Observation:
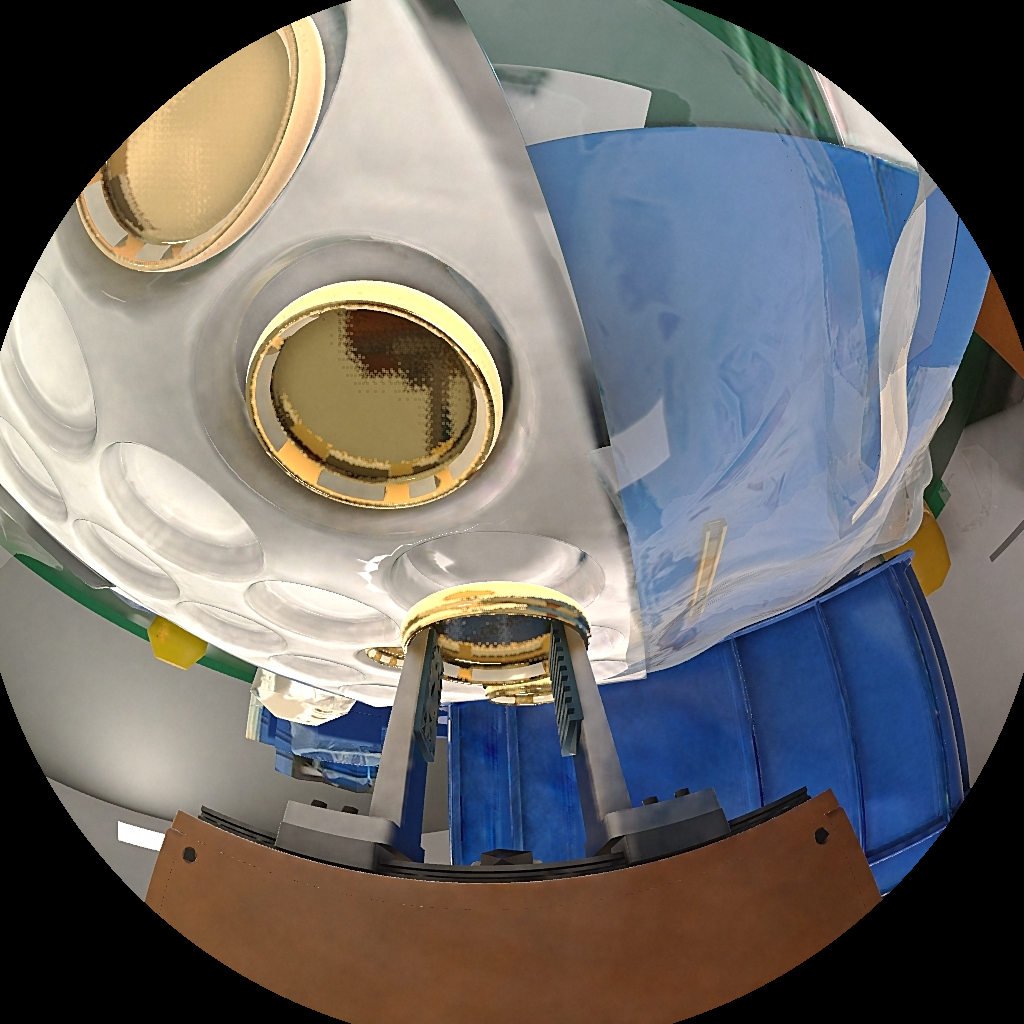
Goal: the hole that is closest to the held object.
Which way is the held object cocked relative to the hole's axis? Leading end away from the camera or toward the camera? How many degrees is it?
away, 7.5 deg
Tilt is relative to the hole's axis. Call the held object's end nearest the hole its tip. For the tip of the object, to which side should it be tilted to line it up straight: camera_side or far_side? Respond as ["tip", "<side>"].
["tip", "camera_side"]
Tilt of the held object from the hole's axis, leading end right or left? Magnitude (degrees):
left, 0.1 deg
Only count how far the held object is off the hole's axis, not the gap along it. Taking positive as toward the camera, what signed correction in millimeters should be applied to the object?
-4.0 mm
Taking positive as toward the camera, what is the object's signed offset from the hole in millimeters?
+4.0 mm
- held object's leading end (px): x=495, y=630
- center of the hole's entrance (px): x=496, y=594
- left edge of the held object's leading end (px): x=406, y=630
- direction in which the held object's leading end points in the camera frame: [-0.05, -0.70, 0.71]
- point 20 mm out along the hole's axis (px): x=497, y=643
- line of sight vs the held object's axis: 62.7 deg
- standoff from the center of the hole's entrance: 16.2 mm
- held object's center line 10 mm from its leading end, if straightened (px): x=496, y=656
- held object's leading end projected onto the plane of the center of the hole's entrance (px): x=494, y=590
